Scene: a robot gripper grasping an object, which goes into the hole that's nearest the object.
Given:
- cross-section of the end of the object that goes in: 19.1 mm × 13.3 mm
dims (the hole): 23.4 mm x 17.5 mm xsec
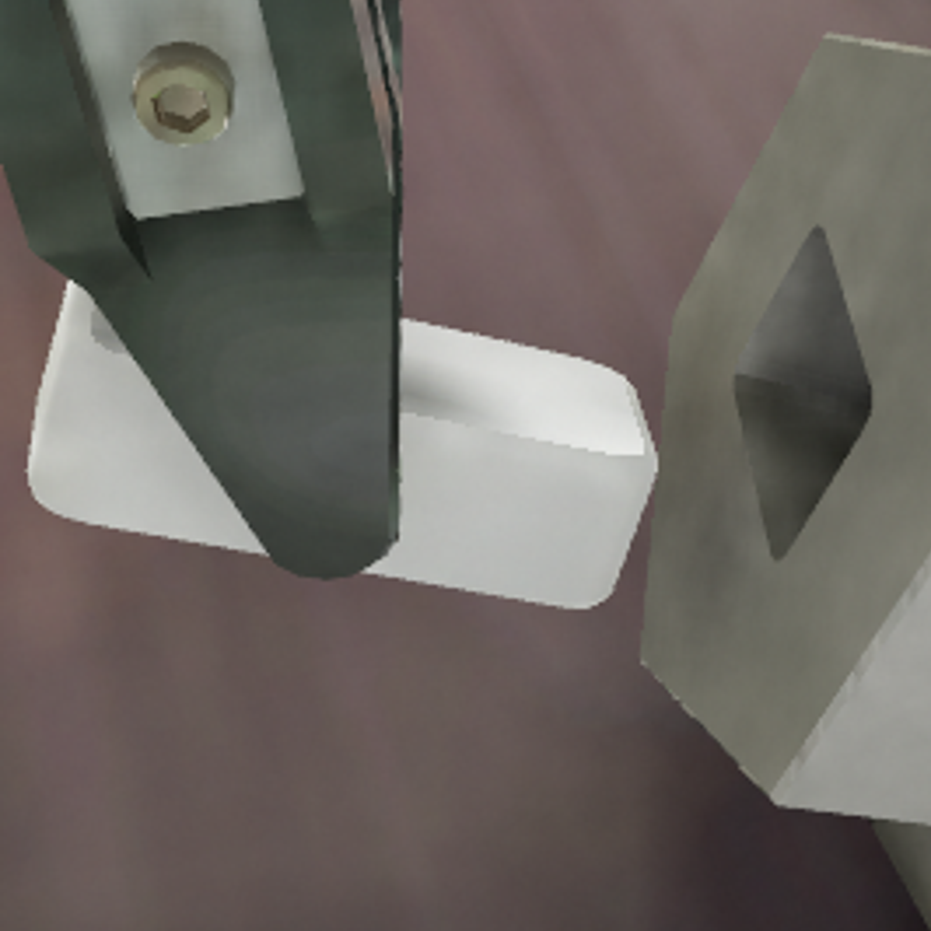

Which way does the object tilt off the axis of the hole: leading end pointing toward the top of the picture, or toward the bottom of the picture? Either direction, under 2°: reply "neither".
neither
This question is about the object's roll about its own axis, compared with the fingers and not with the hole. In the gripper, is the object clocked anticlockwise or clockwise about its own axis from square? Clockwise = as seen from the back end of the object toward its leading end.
anticlockwise
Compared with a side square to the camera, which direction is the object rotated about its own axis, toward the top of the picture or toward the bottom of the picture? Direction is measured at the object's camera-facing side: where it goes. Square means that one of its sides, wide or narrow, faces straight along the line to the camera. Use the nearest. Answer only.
down
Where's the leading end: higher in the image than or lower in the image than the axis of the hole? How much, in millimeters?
lower, 10.6 mm
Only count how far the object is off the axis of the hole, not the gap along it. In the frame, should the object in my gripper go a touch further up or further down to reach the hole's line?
up
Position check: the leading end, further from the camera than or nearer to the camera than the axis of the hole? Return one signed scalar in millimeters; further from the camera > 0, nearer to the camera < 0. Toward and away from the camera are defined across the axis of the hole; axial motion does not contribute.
9.5
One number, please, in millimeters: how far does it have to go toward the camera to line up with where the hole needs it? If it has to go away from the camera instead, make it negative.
+9.5 mm
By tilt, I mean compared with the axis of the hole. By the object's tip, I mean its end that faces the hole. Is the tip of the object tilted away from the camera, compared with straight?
No
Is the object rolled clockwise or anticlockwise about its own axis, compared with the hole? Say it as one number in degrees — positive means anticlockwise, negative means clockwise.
14
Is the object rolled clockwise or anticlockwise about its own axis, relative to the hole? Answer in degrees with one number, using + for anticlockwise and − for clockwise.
14
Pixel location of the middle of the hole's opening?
(797, 389)
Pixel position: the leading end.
(626, 489)
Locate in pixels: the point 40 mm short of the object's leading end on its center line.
(77, 379)
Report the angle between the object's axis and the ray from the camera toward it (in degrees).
75°
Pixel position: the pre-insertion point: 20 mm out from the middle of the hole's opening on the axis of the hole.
(550, 329)
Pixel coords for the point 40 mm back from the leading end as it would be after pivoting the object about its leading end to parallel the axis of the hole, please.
(80, 378)
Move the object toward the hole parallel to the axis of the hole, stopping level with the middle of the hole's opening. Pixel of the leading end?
(721, 509)
